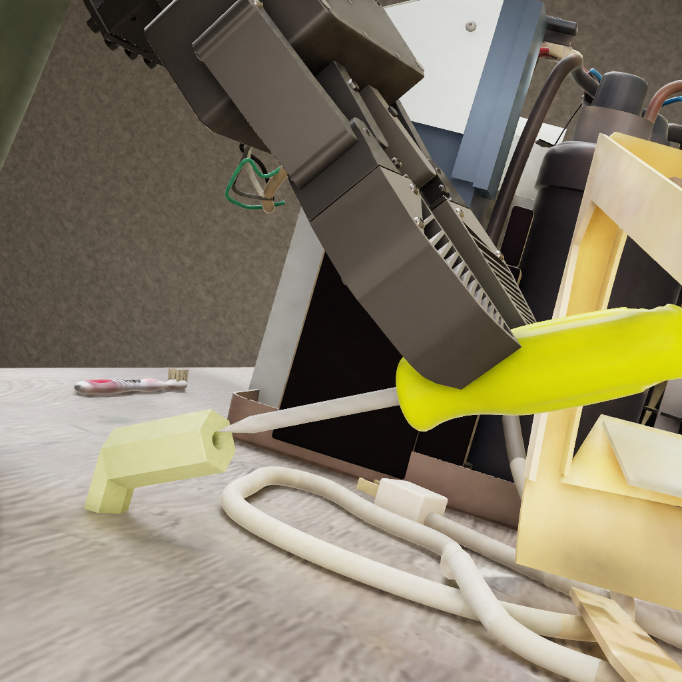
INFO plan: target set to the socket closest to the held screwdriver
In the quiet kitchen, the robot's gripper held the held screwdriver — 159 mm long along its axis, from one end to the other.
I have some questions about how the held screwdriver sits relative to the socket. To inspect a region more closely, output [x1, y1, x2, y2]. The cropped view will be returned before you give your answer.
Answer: [200, 390, 300, 490]
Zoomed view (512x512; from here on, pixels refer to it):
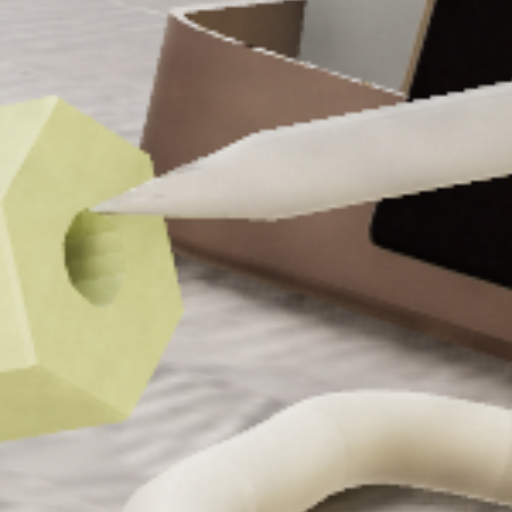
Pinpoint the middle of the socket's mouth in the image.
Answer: (94, 257)
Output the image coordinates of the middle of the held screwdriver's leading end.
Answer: (111, 206)
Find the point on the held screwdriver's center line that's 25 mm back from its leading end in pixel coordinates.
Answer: (435, 142)
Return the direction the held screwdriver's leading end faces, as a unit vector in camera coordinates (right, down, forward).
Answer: [-0.88, 0.20, 0.43]
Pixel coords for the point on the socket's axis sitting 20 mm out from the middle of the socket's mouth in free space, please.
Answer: (351, 208)
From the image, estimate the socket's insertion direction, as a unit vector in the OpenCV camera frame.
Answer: [-0.88, 0.19, 0.44]
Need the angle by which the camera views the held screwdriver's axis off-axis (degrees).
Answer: 58 degrees
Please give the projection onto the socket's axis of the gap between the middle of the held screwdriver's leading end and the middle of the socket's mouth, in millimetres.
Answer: 1.5 mm
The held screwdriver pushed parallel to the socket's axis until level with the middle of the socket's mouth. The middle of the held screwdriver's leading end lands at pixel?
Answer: (92, 210)
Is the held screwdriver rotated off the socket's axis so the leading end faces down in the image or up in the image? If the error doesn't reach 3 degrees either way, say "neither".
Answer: neither
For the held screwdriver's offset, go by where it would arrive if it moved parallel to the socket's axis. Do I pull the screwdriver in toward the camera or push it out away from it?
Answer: Pull it in toward the camera, 0.7 mm.
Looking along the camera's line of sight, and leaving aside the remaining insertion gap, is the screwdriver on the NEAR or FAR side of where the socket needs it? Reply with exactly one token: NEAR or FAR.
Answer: FAR
